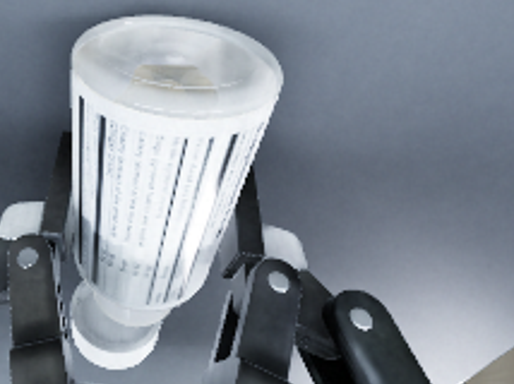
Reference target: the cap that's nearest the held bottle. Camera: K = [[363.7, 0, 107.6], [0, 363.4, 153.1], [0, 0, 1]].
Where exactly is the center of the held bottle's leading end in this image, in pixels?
(134, 285)
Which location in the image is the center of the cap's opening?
(116, 306)
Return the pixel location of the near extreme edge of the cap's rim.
(110, 346)
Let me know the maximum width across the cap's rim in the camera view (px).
81 px
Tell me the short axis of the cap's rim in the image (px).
73 px
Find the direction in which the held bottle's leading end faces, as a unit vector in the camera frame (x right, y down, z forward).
[-0.05, 0.77, 0.63]
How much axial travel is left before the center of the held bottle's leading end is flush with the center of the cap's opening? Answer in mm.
14.0 mm
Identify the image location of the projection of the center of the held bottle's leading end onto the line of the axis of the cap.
(118, 287)
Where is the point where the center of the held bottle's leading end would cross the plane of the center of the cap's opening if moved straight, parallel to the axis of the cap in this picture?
(130, 304)
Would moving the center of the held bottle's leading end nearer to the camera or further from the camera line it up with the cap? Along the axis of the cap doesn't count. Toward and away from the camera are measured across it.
nearer
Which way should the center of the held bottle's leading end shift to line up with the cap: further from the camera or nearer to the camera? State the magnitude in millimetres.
nearer, 2.3 mm
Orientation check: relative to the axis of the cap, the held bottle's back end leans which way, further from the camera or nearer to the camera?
nearer
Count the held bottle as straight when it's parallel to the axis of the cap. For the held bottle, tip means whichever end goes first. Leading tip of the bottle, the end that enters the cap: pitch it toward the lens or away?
Toward the lens
